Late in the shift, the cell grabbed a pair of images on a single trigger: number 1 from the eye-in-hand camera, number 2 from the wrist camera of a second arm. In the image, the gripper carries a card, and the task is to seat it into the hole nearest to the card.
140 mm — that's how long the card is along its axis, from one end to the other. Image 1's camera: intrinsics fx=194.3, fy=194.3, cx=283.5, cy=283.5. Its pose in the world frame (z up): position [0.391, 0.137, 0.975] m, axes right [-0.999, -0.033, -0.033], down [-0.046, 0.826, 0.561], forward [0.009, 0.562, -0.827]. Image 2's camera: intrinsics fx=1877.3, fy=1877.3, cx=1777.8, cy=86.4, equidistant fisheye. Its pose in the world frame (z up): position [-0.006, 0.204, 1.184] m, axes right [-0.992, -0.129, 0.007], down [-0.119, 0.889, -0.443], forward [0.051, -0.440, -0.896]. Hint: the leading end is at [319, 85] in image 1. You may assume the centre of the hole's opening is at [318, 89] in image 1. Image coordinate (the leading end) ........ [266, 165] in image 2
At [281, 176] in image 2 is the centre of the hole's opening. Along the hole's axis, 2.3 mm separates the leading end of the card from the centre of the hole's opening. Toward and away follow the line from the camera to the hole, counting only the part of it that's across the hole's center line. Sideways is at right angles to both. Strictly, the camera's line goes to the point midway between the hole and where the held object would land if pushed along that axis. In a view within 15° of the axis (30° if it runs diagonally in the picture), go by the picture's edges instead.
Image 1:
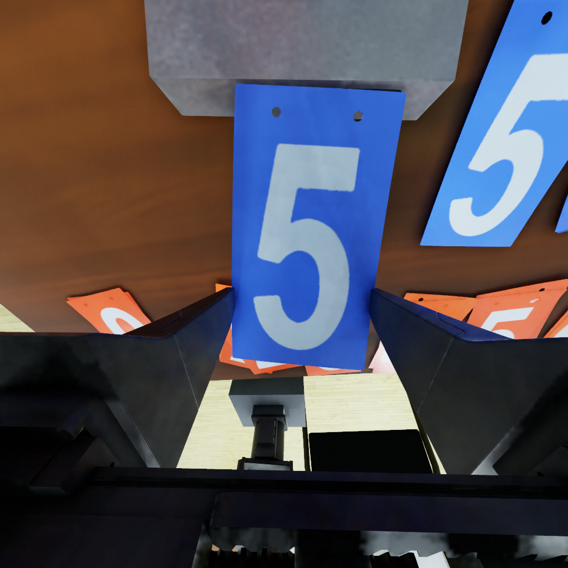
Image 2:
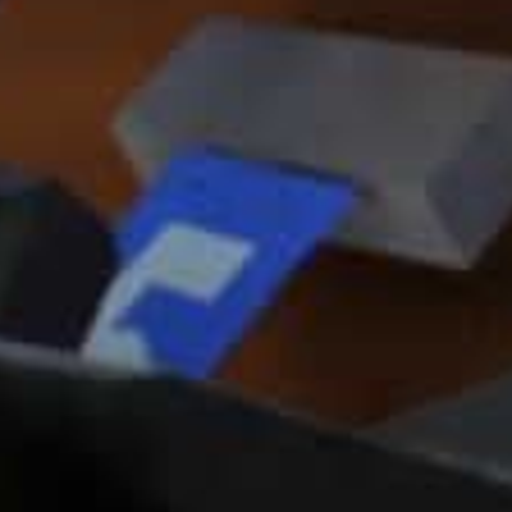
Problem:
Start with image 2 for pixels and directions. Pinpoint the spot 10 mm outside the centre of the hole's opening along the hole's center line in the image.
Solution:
[259, 203]
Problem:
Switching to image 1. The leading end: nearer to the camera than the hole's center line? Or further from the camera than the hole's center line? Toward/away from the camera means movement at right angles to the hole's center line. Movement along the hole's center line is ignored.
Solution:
nearer
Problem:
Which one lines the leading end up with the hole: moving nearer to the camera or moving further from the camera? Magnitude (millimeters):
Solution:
further, 5.8 mm
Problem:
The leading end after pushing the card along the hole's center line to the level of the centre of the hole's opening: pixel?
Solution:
[319, 79]
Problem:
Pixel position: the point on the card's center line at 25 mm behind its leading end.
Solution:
[314, 146]
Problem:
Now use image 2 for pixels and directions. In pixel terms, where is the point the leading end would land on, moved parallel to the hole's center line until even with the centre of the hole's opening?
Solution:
[271, 159]
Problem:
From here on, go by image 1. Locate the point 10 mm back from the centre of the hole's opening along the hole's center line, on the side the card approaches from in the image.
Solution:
[316, 113]
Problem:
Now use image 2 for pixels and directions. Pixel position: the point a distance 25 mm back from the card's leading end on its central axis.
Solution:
[209, 233]
